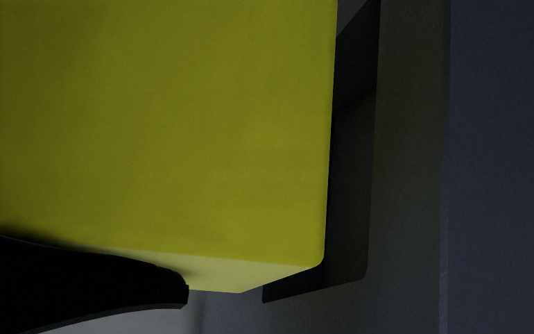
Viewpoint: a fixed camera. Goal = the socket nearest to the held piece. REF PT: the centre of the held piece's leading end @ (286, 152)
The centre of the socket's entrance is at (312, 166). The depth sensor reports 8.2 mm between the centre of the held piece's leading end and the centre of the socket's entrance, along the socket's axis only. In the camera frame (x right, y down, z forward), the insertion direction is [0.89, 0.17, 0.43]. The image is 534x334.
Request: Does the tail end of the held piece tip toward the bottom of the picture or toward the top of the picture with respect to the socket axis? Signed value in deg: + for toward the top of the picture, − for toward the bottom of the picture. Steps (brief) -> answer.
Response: Leading end at (286, 152)
50 mm back along its center line: (38, 106)
If it were straight, that would be at (38, 94)
The difference has a component of 11.3 px toward the bottom of the picture
At about 5.22 px/mm, that's 11.3 / 5.22 = 2.2 mm
Its tail end leans asin(2.2 / 50) = 3° that way, so its leading end points toward the top of the picture
Final answer: -3

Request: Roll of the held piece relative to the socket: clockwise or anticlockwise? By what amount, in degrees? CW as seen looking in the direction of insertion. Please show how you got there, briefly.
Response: Across its leading end, its midline runs from (276, 283) to (294, 36)
Matched to the socket, that would run from (277, 282) to (294, 37)
So it's rolled about 1° clockwise
Final answer: Clockwise, 1°

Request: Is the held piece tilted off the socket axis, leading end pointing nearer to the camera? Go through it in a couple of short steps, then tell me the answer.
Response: If it were straight, the held piece would be seen about 73° from end-on
It's seen about 75° from end-on
Its tail end leans 75 - 73 = 2° further from the camera, so its leading end points nearer to the camera
Final answer: Yes

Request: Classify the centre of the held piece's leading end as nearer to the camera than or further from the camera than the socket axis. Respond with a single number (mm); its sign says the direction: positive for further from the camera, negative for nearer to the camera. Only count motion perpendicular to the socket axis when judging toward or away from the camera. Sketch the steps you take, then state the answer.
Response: Leading end at (286, 152), socket at (312, 166)
Gap along the axis ≈ 8.2 mm
Pushed straight in, it lands at (318, 160)
Its miss has a component of 4.3 px nearer to the camera
Scale that way ≈ 1.42 px/mm
Offset = 4.3 / 1.42 = 3.0 mm
Final answer: -3.0

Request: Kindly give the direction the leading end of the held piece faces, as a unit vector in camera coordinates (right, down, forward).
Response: [0.91, 0.13, 0.39]

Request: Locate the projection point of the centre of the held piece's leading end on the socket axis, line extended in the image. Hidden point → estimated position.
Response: (280, 159)
